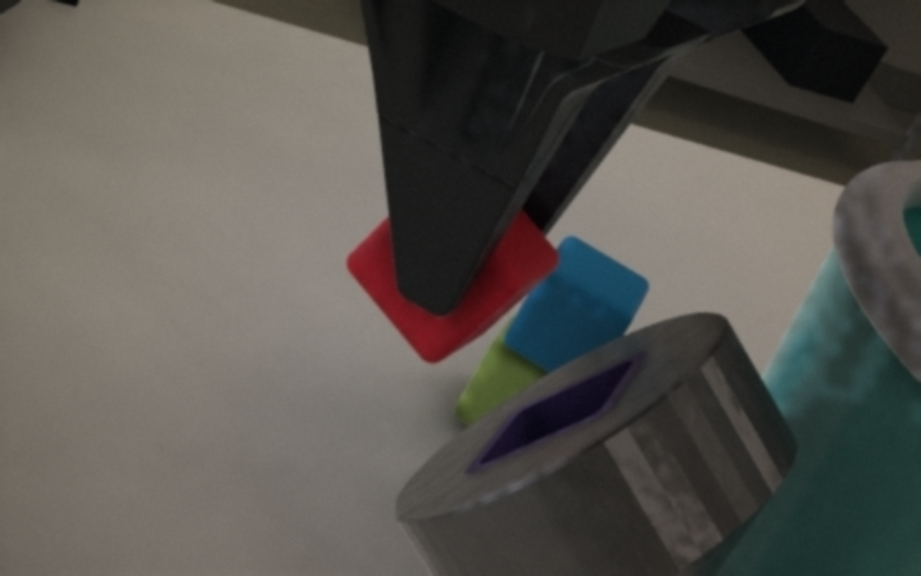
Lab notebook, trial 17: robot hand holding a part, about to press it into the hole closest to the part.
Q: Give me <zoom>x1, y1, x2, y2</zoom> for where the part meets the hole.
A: <zoom>330, 220, 630, 520</zoom>
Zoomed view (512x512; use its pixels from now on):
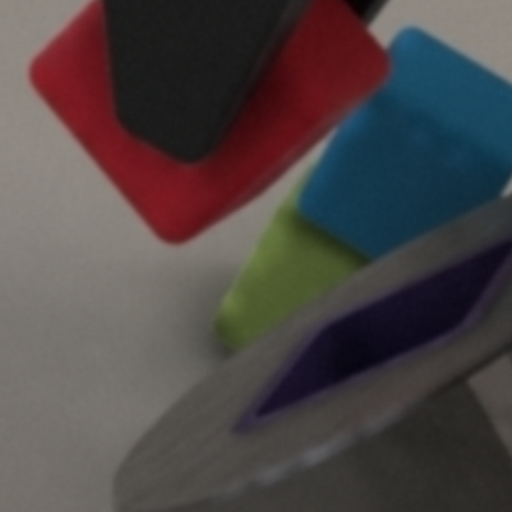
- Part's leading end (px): x=288, y=161
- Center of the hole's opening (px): x=387, y=327
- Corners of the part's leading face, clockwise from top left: x=167, y=258, x=324, y=116, x=404, y=67, x=255, y=202
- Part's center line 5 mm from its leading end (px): x=259, y=126
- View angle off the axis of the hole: 77°
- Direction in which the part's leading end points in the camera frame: [0.64, 0.76, -0.10]
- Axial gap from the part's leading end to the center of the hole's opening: 22 mm
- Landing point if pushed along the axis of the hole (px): x=386, y=327

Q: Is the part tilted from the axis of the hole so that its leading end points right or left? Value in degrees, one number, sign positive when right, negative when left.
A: +9

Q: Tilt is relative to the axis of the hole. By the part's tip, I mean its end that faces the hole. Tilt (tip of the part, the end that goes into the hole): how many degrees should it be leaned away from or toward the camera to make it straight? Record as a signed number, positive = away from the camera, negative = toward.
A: 13°

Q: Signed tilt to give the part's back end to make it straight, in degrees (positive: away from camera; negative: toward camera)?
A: -13°

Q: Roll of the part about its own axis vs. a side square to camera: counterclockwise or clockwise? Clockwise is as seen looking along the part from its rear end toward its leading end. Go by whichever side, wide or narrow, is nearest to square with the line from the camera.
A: Clockwise

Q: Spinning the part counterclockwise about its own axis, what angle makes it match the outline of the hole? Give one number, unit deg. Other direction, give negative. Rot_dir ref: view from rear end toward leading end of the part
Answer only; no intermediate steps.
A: -1
